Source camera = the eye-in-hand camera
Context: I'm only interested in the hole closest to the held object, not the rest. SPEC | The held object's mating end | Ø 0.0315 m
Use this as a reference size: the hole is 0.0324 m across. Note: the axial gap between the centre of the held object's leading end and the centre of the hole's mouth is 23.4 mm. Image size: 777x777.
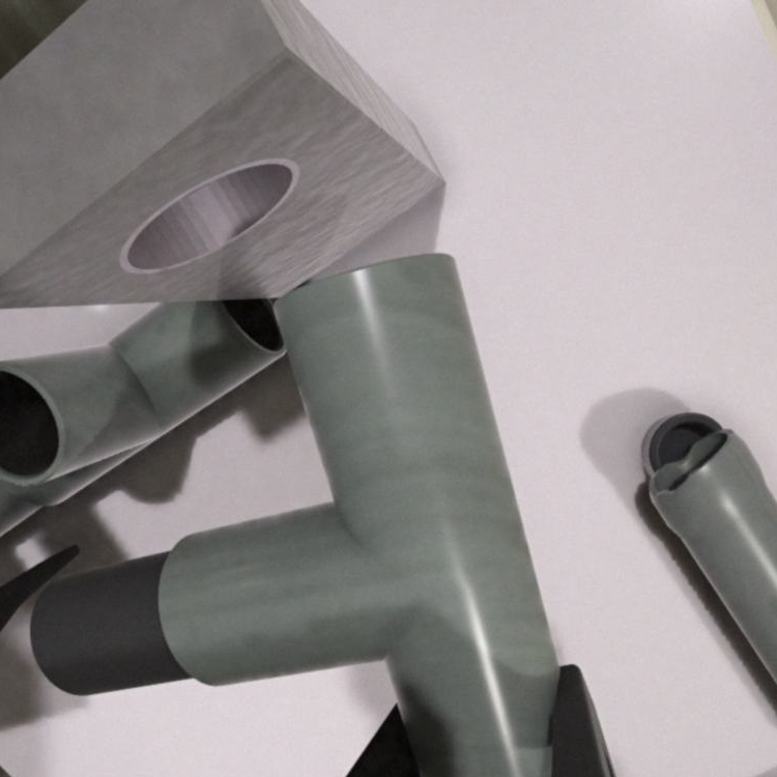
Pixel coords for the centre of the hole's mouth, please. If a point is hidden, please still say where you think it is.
[212, 219]
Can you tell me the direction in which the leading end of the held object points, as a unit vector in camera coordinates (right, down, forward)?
[-0.26, -0.94, -0.22]
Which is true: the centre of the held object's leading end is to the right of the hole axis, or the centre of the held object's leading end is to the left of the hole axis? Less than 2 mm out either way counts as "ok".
right
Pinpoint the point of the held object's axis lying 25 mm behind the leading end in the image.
[405, 425]
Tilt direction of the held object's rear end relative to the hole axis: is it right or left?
left
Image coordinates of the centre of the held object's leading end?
[363, 281]
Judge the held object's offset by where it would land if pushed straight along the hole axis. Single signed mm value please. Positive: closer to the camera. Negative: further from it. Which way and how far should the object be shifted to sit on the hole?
-11
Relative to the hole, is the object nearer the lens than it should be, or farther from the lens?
Nearer
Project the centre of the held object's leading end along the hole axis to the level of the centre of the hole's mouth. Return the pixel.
[287, 149]
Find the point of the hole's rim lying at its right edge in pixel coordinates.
[291, 172]
